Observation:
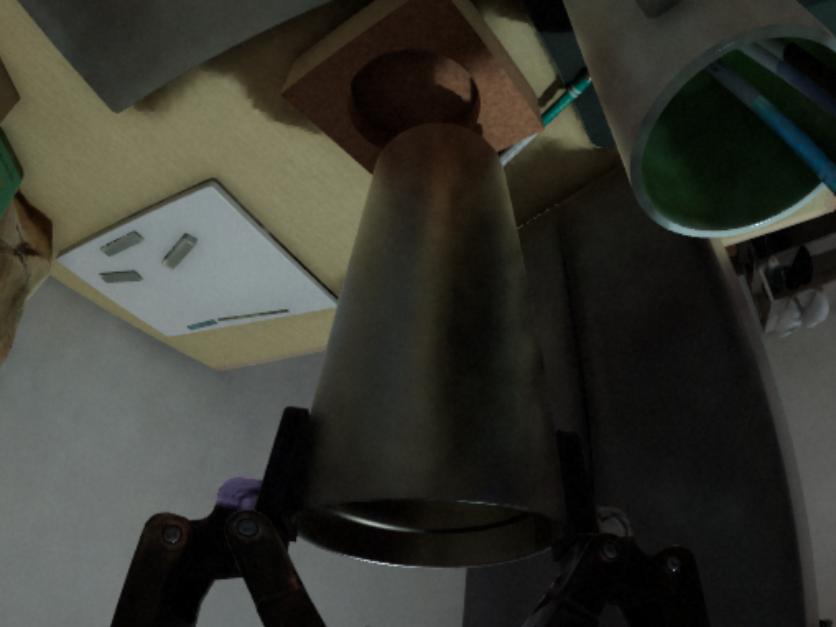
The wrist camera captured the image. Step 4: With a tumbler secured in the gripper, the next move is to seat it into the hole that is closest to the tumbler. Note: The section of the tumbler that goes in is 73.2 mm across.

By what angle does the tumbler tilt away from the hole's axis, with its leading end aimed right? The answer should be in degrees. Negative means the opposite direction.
1
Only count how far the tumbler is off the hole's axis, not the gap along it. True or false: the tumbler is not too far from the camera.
False
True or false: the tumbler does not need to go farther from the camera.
True
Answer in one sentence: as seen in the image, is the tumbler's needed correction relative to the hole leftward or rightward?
Its needed correction is leftward.
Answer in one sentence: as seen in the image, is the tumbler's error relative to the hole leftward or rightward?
Its error is rightward.
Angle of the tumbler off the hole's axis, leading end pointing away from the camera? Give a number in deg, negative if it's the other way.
13
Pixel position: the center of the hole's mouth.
[413, 106]
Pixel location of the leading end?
[439, 180]
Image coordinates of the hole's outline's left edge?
[346, 106]
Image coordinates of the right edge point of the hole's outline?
[480, 109]
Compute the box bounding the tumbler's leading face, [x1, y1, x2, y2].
[375, 122, 503, 231]
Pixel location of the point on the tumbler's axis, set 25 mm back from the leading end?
[438, 205]
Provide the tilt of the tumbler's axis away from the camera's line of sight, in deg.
32
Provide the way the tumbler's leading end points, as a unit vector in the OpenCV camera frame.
[0.05, -0.65, 0.76]
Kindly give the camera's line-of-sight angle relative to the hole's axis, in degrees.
36
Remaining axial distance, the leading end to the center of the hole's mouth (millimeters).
30.8 mm
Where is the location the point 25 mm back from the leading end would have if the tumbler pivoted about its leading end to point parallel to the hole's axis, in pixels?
[439, 214]
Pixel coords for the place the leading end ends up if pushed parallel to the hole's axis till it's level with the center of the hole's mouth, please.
[439, 144]
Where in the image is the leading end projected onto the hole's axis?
[410, 141]
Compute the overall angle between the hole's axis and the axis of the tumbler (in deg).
13
